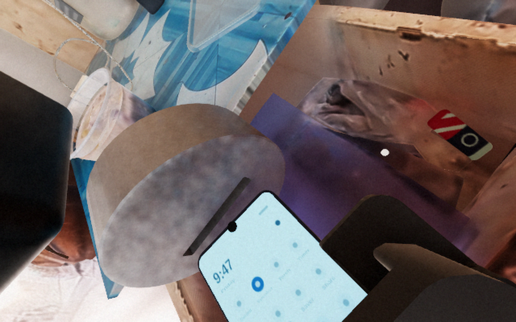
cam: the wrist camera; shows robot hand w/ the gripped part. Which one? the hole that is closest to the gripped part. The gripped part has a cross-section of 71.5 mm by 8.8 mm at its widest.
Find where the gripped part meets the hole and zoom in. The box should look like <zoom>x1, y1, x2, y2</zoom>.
<zoom>150, 102, 370, 322</zoom>
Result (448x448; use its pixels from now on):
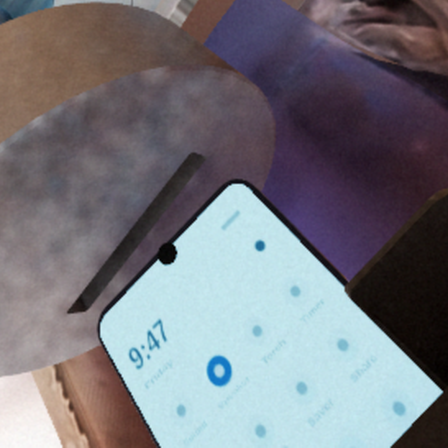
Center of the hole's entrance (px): (136, 235)
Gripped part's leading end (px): (167, 246)
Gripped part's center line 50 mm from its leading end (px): (267, 381)
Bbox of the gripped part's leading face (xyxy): [94, 175, 237, 315]
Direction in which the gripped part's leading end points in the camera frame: [-0.62, -0.59, 0.51]
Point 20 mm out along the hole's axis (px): (167, 280)
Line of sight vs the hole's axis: 59 deg
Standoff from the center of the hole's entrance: 9.9 mm
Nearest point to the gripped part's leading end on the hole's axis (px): (151, 256)
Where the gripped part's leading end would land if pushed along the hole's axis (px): (152, 226)
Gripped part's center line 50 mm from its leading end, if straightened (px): (266, 379)
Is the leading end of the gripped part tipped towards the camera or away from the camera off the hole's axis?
Towards
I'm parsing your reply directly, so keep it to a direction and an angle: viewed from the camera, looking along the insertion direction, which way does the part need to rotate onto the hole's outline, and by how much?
counterclockwise 8°
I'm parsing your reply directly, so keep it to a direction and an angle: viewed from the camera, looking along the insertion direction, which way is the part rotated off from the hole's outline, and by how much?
clockwise 8°
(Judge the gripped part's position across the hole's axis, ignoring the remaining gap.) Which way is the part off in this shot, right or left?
It's off to the right.
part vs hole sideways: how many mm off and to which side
6.2 mm, right
